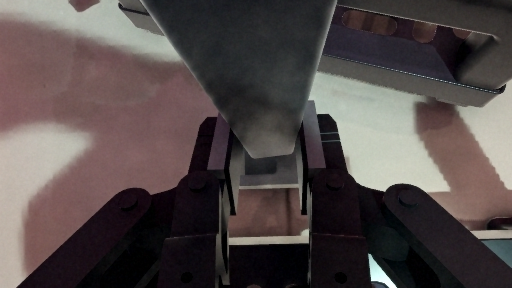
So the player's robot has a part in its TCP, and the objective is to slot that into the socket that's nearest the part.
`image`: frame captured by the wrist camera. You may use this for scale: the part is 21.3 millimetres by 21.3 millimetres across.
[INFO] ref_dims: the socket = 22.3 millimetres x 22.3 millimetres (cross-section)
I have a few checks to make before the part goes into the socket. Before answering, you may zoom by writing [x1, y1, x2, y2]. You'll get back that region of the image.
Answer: [200, 80, 320, 200]
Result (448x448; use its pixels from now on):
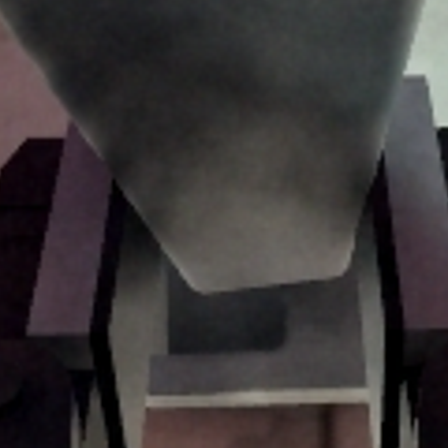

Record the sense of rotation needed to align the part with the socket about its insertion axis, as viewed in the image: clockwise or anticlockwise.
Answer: clockwise

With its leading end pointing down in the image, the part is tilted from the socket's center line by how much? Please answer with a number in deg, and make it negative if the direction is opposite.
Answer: 0

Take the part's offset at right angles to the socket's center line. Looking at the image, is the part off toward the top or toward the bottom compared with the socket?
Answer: It's off toward the top of the image.

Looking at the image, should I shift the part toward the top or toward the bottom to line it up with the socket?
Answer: Shift it toward the bottom of the image.

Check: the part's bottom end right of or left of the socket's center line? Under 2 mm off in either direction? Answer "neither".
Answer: Right

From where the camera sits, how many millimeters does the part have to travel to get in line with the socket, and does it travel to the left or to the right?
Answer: 9.0 mm, to the left

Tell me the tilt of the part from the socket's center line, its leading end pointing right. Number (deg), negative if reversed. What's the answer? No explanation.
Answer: -5

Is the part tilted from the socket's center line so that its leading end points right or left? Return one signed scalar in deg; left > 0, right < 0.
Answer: 5
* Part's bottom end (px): x=260, y=206
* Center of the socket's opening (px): x=204, y=273
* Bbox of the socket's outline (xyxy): [124, 190, 287, 356]
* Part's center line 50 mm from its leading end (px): x=245, y=119
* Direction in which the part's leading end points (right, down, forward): [0.06, 0.14, 0.99]

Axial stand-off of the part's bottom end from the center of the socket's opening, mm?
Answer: Can't tell exactly from nearly end-on: about 6 to 26 mm. A side view would help.
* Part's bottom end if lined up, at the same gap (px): x=193, y=265
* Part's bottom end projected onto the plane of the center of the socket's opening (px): x=268, y=217
